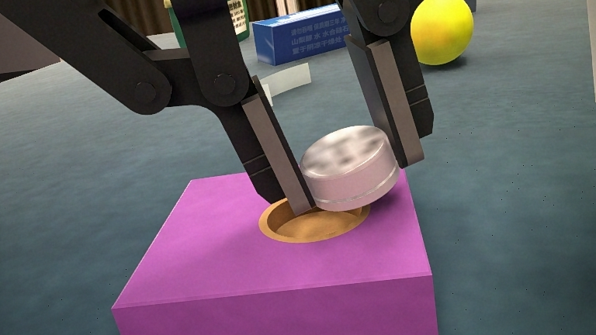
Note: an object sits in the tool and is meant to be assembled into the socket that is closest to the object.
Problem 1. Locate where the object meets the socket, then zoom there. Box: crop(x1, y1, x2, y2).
crop(220, 0, 500, 280)
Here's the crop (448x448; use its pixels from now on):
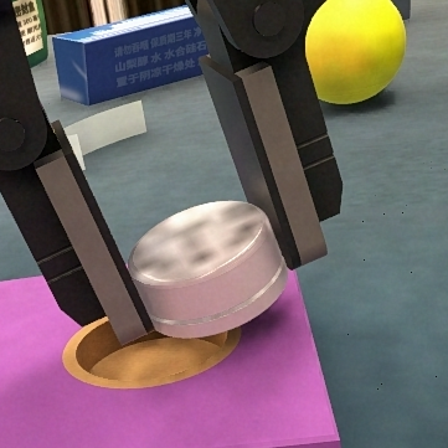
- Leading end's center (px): [216, 291]
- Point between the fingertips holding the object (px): [199, 252]
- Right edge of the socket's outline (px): [227, 327]
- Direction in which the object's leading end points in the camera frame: [0.36, 0.81, 0.46]

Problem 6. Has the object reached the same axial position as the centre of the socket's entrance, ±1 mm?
No

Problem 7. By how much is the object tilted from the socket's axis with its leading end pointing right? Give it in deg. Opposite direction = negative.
11.2

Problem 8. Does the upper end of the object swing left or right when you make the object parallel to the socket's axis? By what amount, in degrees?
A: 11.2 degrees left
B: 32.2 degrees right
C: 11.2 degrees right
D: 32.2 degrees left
C
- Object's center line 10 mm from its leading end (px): [198, 247]
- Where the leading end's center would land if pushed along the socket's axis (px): [221, 328]
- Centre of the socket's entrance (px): [151, 340]
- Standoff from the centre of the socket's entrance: 0.8 cm

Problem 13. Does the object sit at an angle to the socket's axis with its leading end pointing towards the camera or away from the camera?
Away

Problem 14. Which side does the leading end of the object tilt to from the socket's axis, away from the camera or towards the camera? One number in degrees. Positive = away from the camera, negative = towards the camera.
6.6

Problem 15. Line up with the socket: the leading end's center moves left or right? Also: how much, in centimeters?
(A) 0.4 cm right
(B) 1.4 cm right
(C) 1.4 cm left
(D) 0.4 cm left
C

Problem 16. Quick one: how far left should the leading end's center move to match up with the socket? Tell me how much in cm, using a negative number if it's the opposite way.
1.4
